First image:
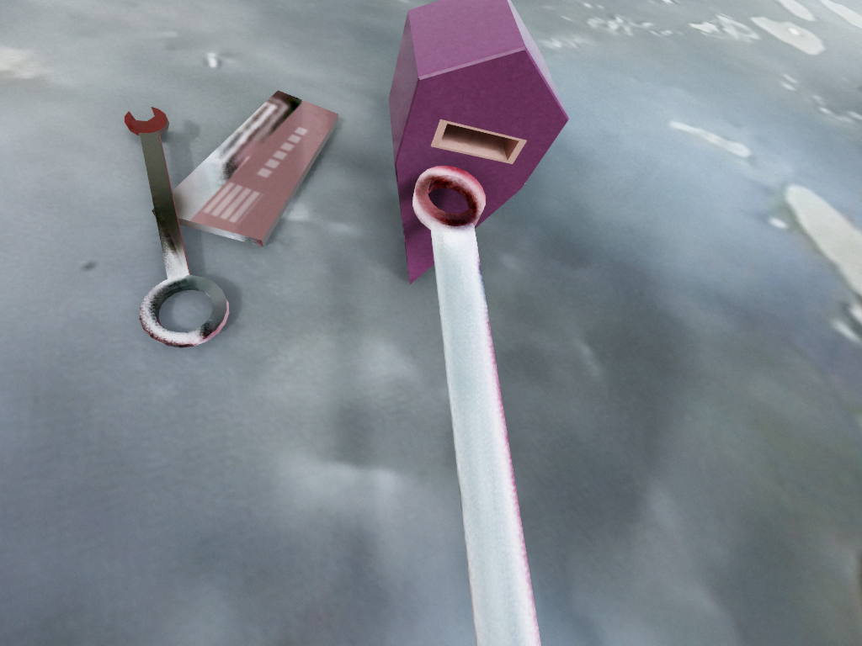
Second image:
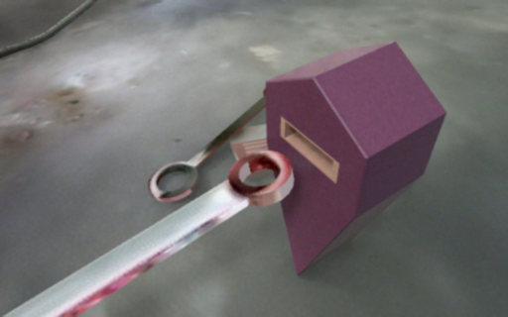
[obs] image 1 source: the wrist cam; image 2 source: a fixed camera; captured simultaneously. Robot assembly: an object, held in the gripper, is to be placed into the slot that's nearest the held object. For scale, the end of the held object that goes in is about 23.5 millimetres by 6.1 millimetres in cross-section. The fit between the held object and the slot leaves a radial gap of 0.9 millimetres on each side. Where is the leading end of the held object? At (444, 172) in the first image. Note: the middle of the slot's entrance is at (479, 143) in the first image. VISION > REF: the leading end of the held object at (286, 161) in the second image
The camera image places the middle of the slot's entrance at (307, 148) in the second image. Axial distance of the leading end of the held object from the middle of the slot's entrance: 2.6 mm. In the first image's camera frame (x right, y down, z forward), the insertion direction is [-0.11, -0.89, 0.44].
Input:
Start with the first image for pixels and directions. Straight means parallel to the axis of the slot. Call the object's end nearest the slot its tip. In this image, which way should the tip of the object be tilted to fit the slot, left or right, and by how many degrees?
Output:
Left, 2 degrees
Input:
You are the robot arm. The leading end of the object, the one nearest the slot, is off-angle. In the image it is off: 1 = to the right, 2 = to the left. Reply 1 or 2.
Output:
1
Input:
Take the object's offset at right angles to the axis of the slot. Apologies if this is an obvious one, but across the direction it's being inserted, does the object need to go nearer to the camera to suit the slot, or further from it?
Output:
nearer
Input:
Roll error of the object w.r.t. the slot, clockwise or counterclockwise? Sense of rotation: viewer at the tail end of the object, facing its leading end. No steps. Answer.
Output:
Counterclockwise
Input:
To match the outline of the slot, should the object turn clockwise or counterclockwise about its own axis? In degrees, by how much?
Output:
8° clockwise
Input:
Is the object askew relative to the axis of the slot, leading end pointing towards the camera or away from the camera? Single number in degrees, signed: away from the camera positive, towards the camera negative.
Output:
-5
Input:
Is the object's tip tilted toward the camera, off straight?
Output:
Yes.
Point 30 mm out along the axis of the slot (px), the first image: (496, 213)
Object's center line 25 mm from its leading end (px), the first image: (453, 234)
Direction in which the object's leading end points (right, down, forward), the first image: [-0.10, -0.93, 0.35]
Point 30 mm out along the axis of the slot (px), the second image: (234, 186)
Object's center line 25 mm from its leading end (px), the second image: (231, 196)
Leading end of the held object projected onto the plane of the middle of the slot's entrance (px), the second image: (291, 158)
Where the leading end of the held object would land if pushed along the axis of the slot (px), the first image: (443, 166)
